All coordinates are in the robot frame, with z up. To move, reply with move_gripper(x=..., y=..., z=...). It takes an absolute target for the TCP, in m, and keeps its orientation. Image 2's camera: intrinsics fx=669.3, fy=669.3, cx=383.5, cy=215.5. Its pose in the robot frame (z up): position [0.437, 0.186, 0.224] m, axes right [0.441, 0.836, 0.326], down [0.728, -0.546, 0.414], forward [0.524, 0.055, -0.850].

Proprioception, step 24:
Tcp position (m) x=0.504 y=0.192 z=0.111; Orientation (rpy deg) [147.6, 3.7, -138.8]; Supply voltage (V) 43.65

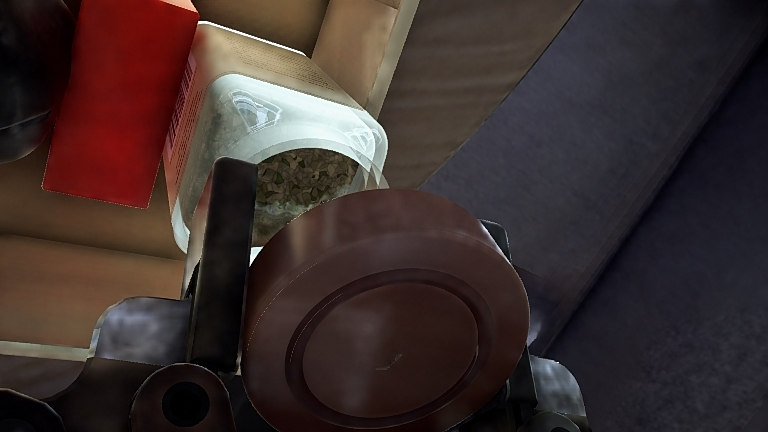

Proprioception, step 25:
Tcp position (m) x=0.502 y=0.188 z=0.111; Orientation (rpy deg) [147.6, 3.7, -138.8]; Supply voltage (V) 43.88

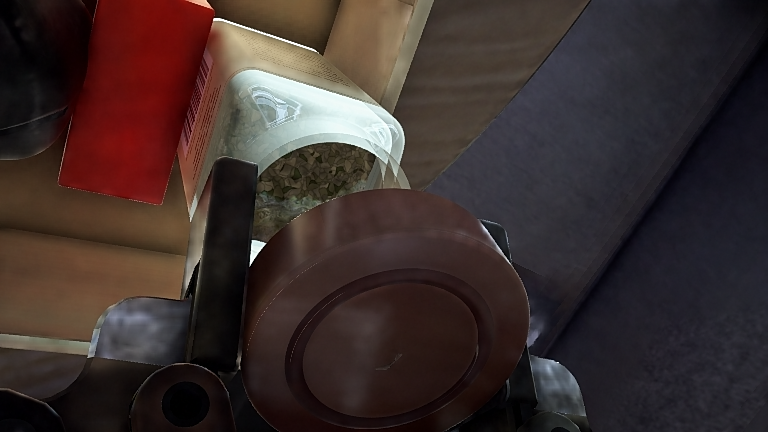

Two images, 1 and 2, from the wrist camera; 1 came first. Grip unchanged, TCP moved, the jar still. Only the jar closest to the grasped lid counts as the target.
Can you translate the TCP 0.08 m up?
move_gripper(x=0.502, y=0.188, z=0.191)
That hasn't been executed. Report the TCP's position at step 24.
x=0.504 y=0.192 z=0.111
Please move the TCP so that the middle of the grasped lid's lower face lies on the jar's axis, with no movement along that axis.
move_gripper(x=0.501, y=0.188, z=0.111)
